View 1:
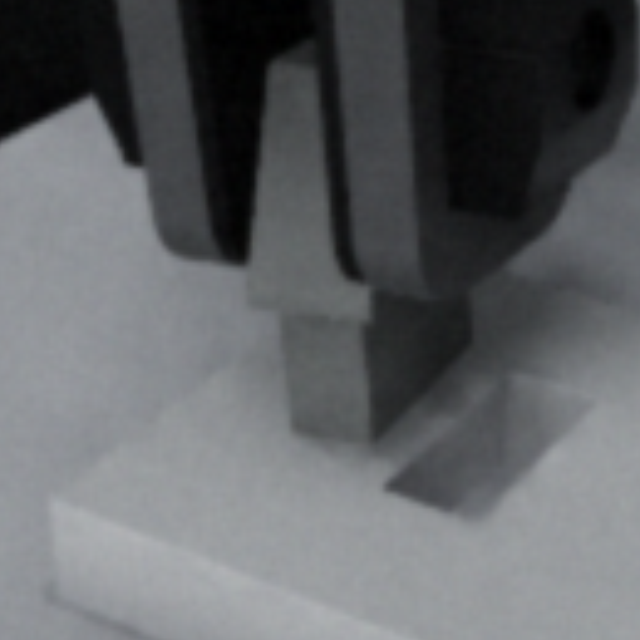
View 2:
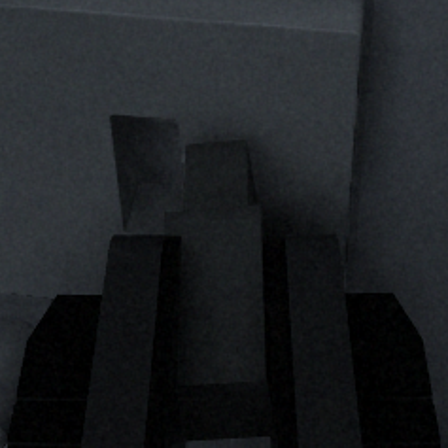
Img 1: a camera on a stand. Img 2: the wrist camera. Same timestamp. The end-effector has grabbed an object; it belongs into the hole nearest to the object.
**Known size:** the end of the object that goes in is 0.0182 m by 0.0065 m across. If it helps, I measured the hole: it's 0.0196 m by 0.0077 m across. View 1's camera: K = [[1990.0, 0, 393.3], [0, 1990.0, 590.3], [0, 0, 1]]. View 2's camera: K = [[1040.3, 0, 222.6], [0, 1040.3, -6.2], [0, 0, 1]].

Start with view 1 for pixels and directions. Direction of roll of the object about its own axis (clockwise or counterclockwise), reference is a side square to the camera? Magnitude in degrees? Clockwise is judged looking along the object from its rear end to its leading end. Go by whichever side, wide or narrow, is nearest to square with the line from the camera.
clockwise, 27°
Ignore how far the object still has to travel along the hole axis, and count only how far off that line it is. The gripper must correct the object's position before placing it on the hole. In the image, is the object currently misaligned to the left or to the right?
To the left
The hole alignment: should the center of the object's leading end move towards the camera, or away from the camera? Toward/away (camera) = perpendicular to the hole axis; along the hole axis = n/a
towards
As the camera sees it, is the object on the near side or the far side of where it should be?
the far side
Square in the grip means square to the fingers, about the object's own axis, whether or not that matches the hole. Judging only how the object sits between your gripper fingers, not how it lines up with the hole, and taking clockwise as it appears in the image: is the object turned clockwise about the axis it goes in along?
No
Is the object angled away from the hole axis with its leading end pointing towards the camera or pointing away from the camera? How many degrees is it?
towards, 5°
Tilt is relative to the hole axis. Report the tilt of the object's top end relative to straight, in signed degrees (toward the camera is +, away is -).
-5°
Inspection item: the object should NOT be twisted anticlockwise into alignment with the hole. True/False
True
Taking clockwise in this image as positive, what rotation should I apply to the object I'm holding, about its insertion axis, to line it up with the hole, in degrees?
+6°
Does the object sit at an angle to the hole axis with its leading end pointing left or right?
right
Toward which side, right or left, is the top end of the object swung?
left
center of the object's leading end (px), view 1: [385, 386]
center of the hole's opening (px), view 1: [494, 441]
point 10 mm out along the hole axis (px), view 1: [503, 321]
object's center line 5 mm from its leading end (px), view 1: [380, 325]
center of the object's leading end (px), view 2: [227, 198]
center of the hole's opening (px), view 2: [149, 181]
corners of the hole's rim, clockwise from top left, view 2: [109, 115], [178, 121], [186, 241], [123, 234]
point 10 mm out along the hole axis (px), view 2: [129, 249]
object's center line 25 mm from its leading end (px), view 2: [225, 406]
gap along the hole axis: 0.16 cm
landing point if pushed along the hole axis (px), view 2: [229, 187]
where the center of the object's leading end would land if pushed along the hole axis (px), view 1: [385, 405]
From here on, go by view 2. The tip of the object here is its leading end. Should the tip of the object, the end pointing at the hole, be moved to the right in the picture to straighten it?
Yes
